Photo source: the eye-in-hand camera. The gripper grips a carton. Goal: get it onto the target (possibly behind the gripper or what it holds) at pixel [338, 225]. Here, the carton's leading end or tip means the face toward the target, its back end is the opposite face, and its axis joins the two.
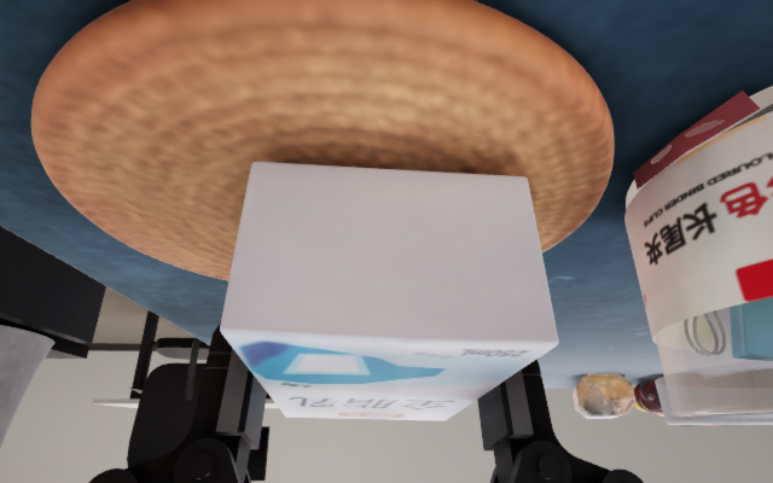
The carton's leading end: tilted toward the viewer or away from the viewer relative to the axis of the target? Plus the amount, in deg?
Away, 7 degrees

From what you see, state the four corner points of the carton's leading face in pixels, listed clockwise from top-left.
(251, 158), (529, 174), (440, 325), (294, 321)

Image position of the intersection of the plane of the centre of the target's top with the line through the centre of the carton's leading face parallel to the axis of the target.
(377, 244)

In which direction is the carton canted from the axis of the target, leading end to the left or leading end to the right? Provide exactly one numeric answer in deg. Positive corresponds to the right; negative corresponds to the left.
1

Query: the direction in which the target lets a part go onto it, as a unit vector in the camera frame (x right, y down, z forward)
[-0.01, -0.92, 0.39]

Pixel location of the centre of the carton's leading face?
(377, 270)

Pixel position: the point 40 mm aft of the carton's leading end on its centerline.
(375, 395)

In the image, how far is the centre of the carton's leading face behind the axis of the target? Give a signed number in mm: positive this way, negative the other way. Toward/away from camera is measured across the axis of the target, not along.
14.7

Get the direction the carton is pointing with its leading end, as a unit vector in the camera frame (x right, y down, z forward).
[0.00, -0.87, 0.50]

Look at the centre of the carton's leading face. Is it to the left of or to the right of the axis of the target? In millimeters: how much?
Right, 12.6 mm

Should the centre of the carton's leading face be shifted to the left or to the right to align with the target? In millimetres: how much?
Left, 12.6 mm

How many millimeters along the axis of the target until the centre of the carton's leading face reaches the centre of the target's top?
9.2 mm
